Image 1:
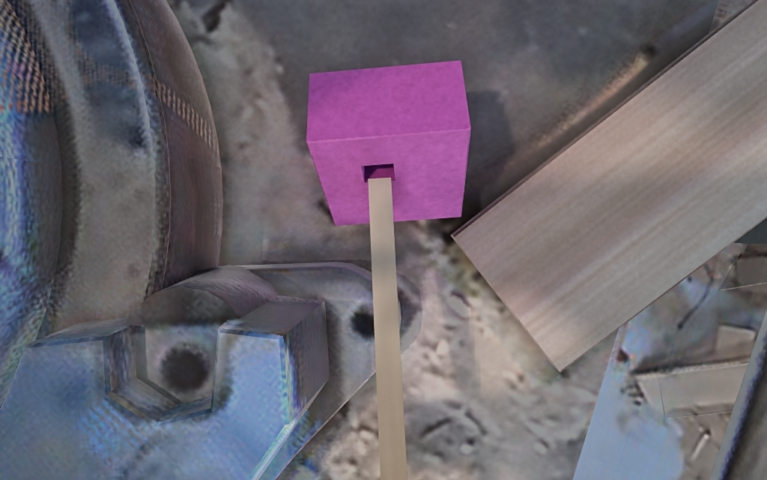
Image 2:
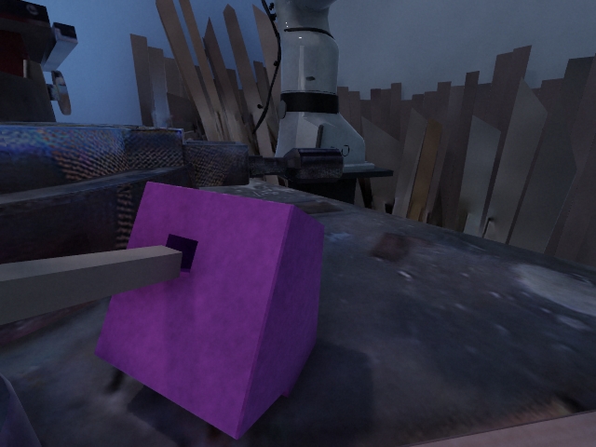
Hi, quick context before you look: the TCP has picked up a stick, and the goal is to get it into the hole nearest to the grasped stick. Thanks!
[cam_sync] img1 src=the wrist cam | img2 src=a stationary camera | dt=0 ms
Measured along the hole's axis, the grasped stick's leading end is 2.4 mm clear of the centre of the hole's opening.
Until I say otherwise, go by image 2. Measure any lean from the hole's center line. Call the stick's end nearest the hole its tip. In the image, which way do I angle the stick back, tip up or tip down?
Tip down
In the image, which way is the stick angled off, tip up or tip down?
Tip up
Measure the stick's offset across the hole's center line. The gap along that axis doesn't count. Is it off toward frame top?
No
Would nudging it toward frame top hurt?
No
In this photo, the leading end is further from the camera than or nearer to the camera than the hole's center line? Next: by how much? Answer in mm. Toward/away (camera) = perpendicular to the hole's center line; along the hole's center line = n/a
0.1 mm further
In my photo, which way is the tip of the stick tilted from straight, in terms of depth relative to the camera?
Toward the camera
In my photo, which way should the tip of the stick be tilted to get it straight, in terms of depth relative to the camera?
Away from the camera
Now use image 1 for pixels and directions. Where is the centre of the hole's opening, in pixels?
(378, 173)
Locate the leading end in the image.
(380, 181)
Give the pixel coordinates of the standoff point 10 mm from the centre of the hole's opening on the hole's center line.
(379, 197)
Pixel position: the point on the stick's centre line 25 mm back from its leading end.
(383, 250)
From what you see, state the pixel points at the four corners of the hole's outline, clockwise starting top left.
(361, 166), (393, 163), (395, 180), (364, 182)
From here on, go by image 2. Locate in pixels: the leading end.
(170, 261)
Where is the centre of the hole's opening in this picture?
(178, 254)
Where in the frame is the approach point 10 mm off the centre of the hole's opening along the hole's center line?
(147, 252)
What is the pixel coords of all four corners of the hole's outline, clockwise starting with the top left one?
(169, 233), (198, 241), (188, 277), (159, 267)
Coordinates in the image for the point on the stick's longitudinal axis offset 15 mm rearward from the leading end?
(112, 271)
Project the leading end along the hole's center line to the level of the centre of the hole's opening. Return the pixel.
(177, 261)
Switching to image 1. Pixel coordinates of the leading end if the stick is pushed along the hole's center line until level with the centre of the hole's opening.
(379, 176)
